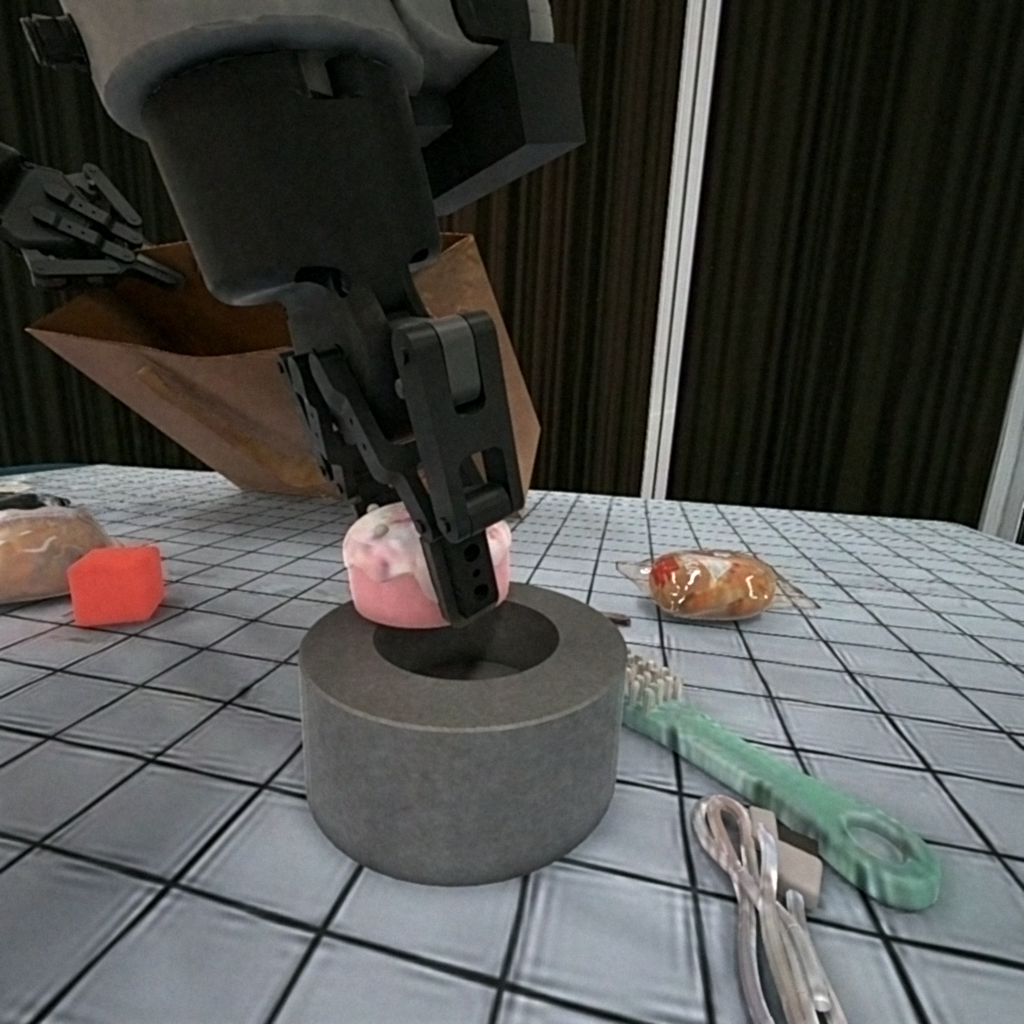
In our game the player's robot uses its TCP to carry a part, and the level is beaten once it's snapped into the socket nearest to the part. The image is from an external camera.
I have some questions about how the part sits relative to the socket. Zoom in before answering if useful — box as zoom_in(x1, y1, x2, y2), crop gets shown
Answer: zoom_in(210, 370, 580, 740)
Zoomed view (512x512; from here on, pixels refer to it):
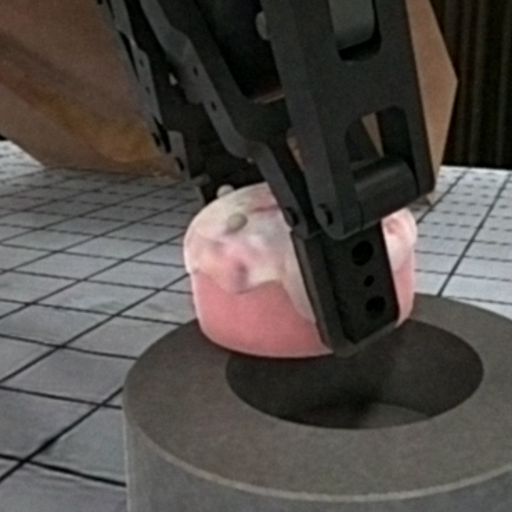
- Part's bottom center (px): [308, 311]
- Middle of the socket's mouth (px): [356, 361]
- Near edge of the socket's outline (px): [361, 429]
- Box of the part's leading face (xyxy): [203, 274, 410, 361]
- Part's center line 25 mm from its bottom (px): [303, 234]
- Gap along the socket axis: 3.1 mm
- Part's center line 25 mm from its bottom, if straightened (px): [309, 233]
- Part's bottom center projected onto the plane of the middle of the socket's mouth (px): [308, 321]
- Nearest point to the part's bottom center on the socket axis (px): [356, 350]
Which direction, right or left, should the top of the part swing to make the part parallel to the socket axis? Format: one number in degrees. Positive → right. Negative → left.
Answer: 4
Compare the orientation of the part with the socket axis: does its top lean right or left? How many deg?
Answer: 4° left
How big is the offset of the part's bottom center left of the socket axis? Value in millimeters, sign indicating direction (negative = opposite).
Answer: 13.8
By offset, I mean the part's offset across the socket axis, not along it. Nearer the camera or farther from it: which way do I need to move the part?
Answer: Nearer the camera.
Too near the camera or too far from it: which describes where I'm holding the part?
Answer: Too far from it.
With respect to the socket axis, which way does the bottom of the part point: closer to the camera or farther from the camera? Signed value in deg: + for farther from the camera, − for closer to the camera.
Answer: 2
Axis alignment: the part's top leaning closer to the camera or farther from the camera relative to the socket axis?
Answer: Closer
